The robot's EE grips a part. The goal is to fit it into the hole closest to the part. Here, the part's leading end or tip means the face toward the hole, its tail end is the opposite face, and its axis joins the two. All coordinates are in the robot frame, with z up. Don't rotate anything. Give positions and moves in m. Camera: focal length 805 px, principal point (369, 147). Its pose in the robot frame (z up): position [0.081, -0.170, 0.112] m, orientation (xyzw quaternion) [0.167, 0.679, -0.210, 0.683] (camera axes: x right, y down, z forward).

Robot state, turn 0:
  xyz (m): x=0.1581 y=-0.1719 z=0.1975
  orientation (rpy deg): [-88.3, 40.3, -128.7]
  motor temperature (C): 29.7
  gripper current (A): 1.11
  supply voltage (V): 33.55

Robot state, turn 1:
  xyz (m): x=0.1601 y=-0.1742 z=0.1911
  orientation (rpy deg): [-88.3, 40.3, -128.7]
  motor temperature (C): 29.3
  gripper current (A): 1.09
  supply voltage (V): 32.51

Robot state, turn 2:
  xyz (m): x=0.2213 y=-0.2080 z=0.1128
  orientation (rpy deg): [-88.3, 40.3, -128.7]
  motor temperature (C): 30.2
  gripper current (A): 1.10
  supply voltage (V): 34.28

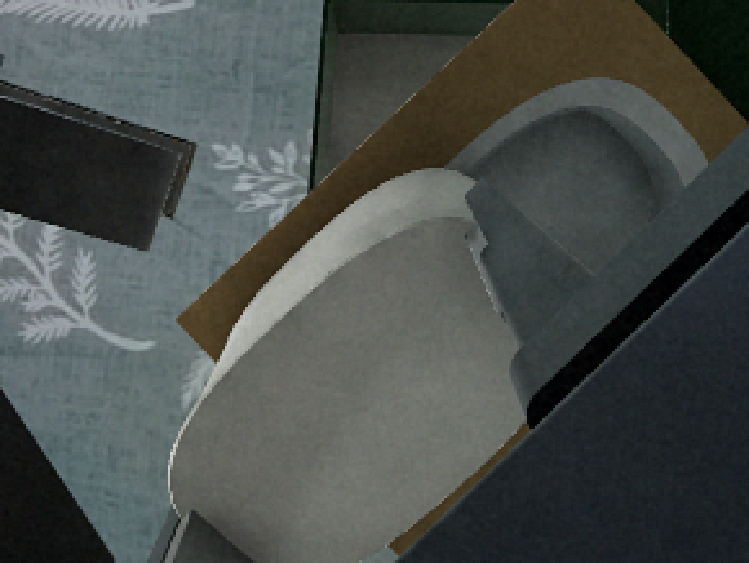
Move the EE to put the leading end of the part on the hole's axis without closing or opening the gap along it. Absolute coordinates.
x=0.2153 y=-0.2171 z=0.0812
